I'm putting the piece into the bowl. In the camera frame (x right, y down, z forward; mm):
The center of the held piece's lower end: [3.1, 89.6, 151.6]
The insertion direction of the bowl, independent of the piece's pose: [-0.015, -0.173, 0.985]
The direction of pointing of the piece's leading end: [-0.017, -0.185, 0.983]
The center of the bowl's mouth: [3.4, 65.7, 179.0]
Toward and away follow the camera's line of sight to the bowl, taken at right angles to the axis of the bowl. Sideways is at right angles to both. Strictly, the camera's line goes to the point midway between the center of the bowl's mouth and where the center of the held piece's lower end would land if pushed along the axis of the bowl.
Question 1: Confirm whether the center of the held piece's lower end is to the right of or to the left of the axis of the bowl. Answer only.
left
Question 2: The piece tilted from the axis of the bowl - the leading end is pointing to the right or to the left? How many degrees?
0 degrees
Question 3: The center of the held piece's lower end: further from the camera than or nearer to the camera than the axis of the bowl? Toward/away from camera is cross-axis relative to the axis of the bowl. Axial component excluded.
further
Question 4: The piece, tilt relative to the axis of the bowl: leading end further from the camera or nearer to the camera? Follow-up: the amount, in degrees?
nearer, 1 degree
